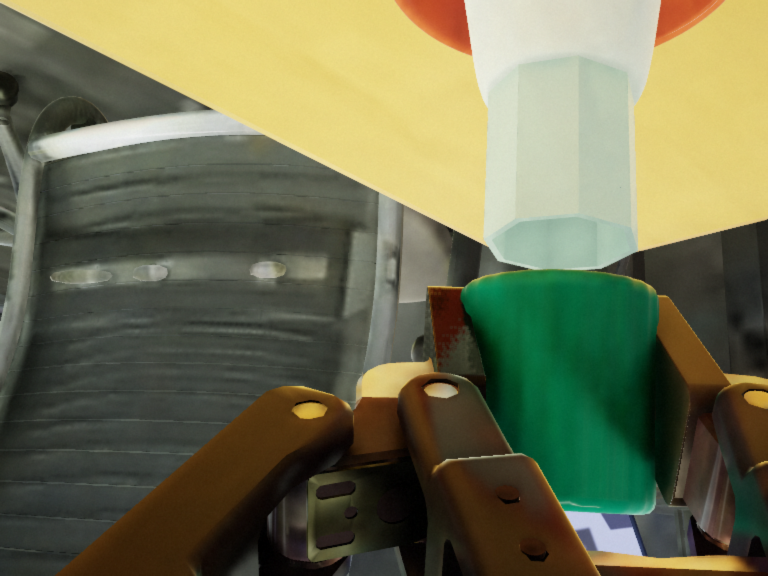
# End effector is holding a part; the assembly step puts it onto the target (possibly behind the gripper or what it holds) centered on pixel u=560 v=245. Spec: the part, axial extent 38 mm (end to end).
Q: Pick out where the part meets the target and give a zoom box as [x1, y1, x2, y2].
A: [318, 90, 768, 540]
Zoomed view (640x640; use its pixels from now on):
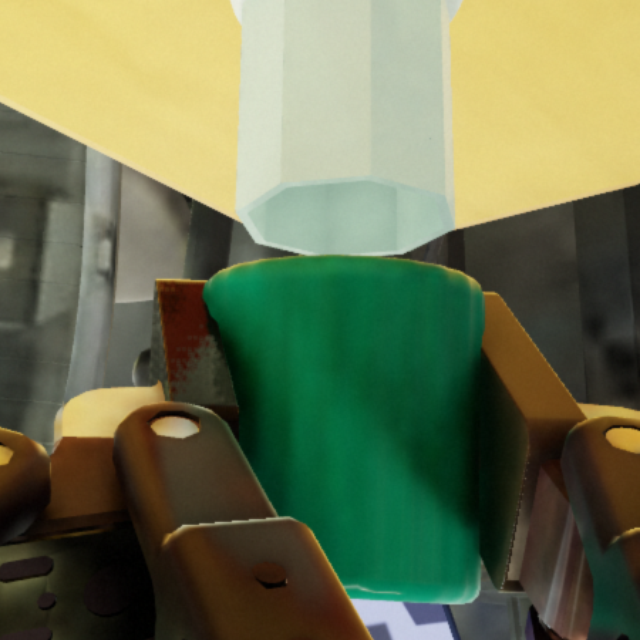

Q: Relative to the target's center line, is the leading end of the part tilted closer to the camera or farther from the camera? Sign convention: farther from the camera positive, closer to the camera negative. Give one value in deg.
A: -7

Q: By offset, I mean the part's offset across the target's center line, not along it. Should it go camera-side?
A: No.
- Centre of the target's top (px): [345, 221]
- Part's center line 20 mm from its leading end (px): [338, 442]
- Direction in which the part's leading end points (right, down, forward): [0.06, -0.98, 0.21]
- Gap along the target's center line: 10.8 mm
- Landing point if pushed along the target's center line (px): [340, 204]
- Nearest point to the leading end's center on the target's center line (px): [345, 298]
